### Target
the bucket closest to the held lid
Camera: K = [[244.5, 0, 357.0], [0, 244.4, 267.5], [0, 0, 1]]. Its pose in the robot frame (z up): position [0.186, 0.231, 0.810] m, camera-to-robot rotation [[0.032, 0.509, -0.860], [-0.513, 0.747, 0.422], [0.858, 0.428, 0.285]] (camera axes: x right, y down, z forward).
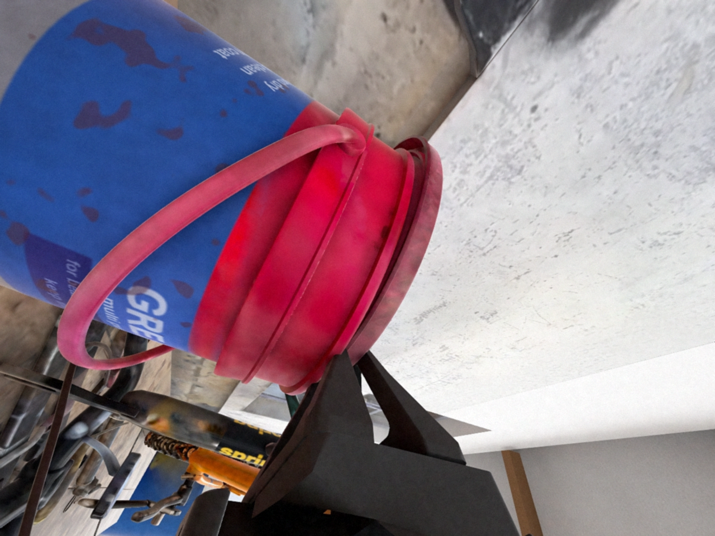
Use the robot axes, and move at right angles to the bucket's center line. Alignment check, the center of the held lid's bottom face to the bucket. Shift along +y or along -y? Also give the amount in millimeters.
+y, 8.3 mm
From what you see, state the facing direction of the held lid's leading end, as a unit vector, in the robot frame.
[0.02, 0.01, -1.00]
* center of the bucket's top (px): [337, 266]
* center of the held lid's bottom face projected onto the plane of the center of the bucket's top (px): [343, 249]
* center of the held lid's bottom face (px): [346, 251]
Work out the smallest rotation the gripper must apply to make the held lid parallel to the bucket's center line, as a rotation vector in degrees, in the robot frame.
[-1, 1, 0]
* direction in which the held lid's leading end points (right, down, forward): [-0.86, -0.41, -0.30]
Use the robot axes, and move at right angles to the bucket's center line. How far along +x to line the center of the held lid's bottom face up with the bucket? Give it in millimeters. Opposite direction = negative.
+18.0
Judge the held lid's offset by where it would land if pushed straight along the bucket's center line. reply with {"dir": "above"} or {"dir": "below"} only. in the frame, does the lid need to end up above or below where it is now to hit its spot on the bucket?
{"dir": "below"}
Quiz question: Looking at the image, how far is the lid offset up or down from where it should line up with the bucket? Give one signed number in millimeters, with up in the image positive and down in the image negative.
+15.4 mm
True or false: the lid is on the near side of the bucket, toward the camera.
False
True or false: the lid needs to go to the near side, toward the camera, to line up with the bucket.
True
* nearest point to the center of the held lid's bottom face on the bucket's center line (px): [341, 268]
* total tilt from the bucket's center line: 1.2°
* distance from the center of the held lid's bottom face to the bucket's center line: 19.9 mm
